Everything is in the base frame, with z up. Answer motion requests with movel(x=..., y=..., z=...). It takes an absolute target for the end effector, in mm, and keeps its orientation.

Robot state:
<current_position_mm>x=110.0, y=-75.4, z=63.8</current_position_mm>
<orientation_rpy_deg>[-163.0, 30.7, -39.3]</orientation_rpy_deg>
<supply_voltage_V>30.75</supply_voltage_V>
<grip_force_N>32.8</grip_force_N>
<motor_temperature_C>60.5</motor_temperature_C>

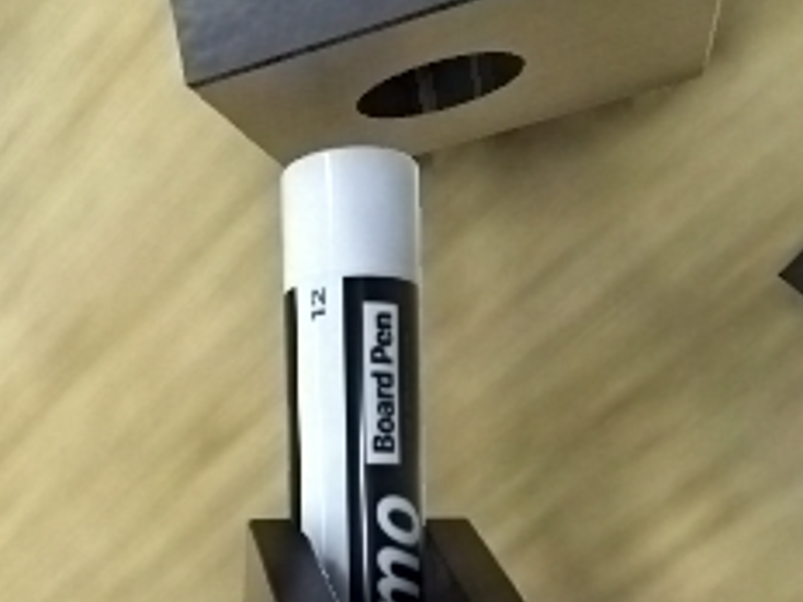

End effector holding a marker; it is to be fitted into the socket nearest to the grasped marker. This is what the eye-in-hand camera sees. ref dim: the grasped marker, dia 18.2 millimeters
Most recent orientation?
[-163.0, 30.7, -39.3]

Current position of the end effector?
x=110.0, y=-75.4, z=63.8
